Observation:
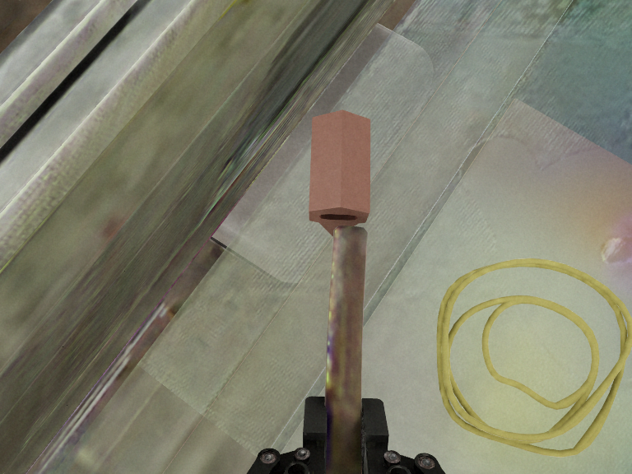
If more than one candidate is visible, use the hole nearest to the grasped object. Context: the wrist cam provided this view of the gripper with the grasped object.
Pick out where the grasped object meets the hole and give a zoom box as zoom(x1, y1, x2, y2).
zoom(270, 180, 440, 350)
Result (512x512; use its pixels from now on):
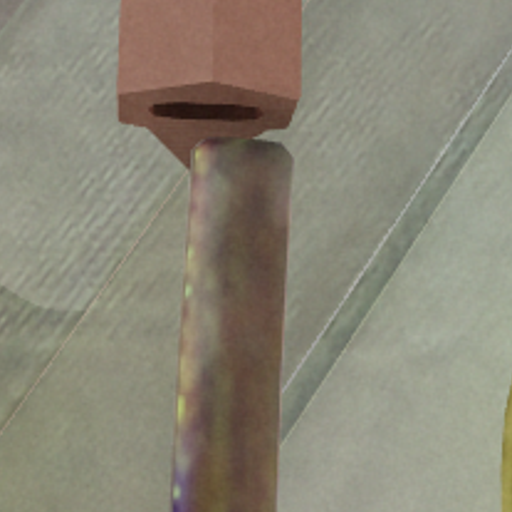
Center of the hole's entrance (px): (206, 111)
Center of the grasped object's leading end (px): (241, 141)
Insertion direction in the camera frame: [0.03, -0.97, 0.24]
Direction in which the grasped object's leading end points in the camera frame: [0.04, -0.98, 0.20]
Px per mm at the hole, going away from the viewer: 2.2
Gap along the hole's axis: 4.3 mm
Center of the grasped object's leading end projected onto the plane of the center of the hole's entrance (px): (242, 108)
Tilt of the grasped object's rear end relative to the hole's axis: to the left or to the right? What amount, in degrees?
Left, 1°
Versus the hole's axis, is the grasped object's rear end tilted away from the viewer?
Yes
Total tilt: 3°
